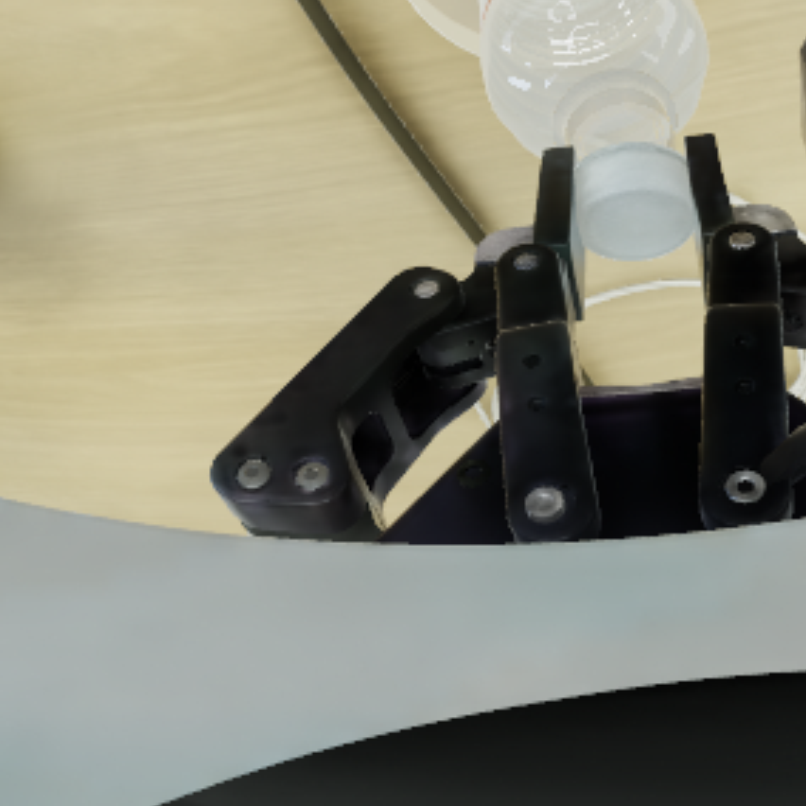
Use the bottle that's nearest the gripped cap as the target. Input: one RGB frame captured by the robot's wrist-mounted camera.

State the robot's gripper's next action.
Swing the gripped cap's tail end 9 degrees right and 13 degrees towards the camera, pivoting on its leading end. Shift the gripped cap 2.2 mm towards the camera. Then guide it straight on.

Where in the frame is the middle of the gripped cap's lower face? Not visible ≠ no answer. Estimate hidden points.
x=632, y=185

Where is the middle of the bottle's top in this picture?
x=623, y=151

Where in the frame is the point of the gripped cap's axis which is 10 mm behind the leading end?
x=635, y=220

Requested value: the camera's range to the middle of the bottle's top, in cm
20.4 cm

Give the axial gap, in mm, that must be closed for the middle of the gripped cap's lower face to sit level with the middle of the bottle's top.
10.5 mm

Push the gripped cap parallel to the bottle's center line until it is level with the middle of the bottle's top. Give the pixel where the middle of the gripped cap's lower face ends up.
x=624, y=159

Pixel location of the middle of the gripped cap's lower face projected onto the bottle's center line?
x=631, y=176
